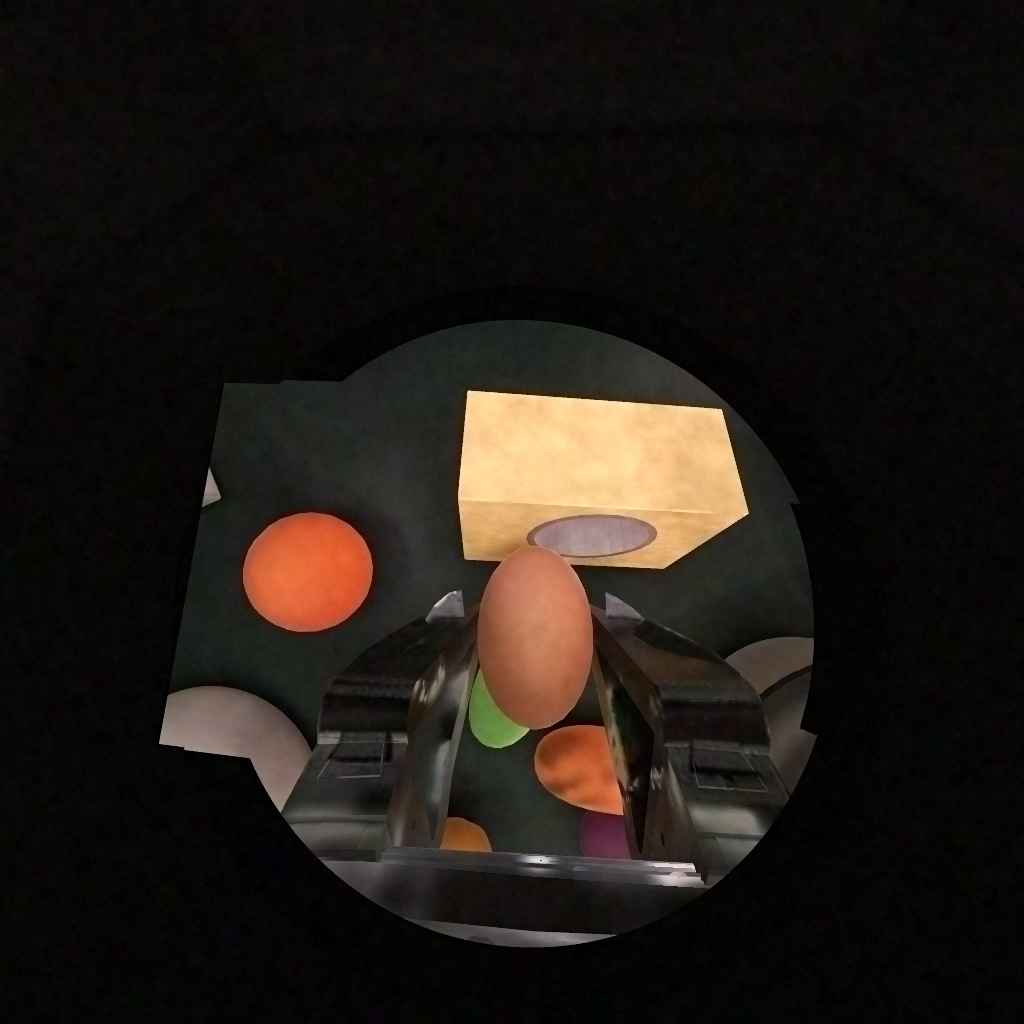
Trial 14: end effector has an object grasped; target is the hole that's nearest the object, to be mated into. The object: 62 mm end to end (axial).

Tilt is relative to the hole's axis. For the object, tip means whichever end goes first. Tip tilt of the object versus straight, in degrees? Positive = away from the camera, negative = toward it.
+6°
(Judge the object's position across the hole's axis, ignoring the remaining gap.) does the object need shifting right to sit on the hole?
yes
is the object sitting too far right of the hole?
no
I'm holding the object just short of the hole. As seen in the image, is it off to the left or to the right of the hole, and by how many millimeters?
To the left, 22 mm
